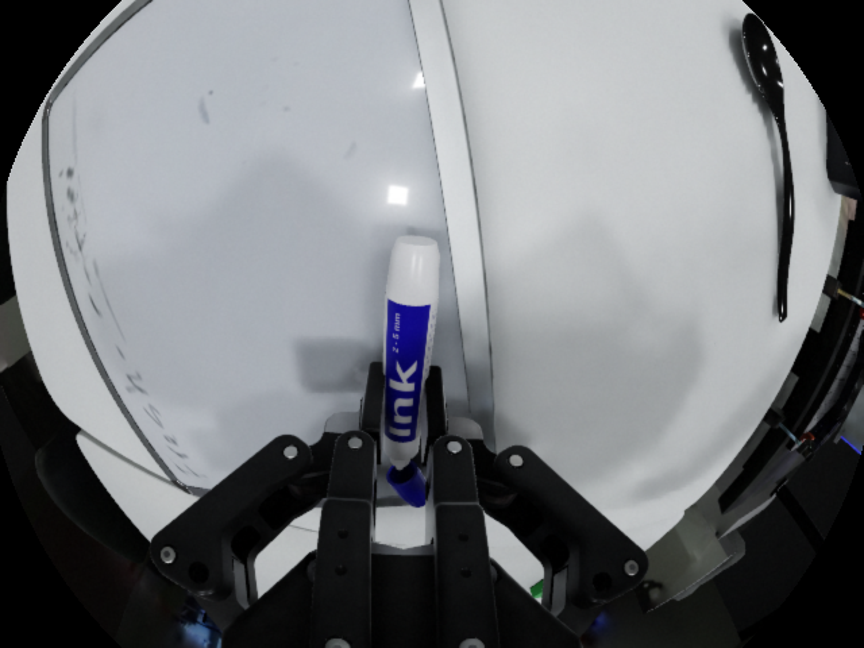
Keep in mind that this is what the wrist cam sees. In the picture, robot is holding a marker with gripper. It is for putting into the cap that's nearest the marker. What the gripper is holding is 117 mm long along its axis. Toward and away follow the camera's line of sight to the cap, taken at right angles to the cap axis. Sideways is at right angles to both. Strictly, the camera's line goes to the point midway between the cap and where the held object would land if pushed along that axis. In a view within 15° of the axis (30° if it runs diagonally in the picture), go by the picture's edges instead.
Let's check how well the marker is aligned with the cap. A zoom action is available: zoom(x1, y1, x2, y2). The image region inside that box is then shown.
zoom(310, 390, 450, 530)
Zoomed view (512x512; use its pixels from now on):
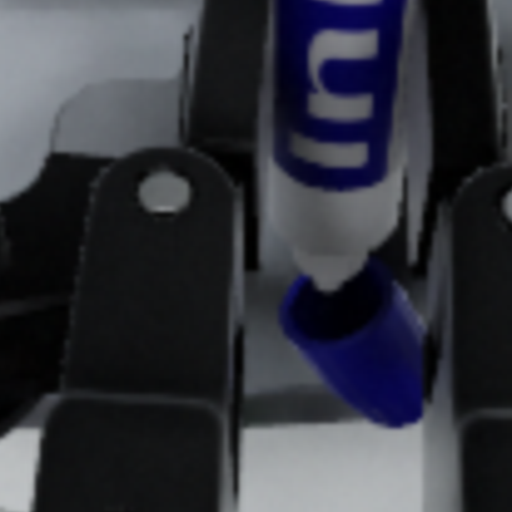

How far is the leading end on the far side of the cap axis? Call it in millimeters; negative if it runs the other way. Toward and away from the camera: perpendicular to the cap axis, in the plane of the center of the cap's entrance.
0.2

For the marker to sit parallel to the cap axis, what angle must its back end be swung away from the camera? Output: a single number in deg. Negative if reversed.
17

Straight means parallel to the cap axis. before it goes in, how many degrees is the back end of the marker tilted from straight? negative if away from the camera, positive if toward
+17°

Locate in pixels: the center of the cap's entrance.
(336, 301)

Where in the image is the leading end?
(328, 281)

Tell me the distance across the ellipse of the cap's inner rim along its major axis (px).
101

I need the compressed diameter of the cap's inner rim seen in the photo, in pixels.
72

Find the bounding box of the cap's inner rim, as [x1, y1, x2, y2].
[290, 262, 384, 342]

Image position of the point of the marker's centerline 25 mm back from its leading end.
(335, 175)

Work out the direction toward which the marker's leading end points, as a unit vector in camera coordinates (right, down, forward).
[-0.11, 0.87, 0.48]

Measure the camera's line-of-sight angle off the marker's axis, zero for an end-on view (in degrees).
34

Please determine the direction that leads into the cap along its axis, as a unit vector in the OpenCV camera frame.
[0.33, 0.85, 0.40]

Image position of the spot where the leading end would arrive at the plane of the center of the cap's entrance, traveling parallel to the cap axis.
(340, 298)

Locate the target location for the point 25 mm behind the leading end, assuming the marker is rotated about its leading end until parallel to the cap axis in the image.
(253, 169)

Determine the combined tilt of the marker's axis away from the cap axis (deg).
26
